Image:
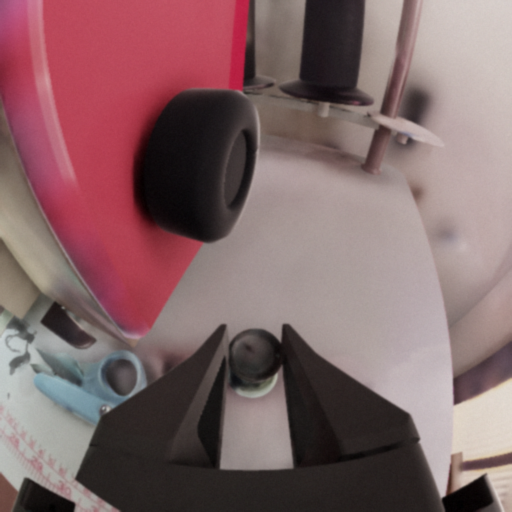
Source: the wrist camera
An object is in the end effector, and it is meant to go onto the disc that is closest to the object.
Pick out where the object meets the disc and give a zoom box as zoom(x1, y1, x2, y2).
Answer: zoom(190, 310, 320, 440)
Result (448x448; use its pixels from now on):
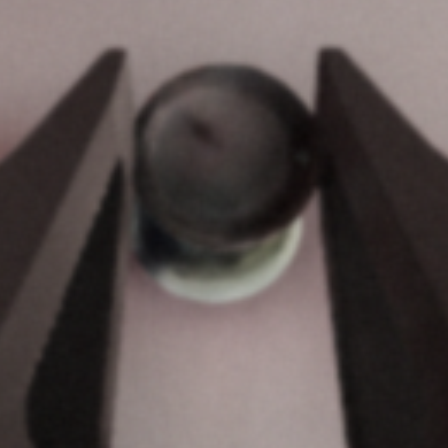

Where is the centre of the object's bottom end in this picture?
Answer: [225, 157]

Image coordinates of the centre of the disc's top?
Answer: [214, 215]

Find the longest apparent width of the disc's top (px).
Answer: 174

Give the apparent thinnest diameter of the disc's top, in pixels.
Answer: 160

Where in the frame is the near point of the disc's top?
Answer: [198, 297]

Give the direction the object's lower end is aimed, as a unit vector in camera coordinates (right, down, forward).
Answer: [0.01, 0.58, 0.82]

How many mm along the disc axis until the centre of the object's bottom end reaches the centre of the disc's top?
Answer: 28.8 mm

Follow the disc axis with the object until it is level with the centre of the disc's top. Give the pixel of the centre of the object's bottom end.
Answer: [214, 213]

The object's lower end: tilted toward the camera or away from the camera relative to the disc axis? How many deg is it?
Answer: 7.9 degrees away

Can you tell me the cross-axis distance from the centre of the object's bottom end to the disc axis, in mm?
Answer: 0.4
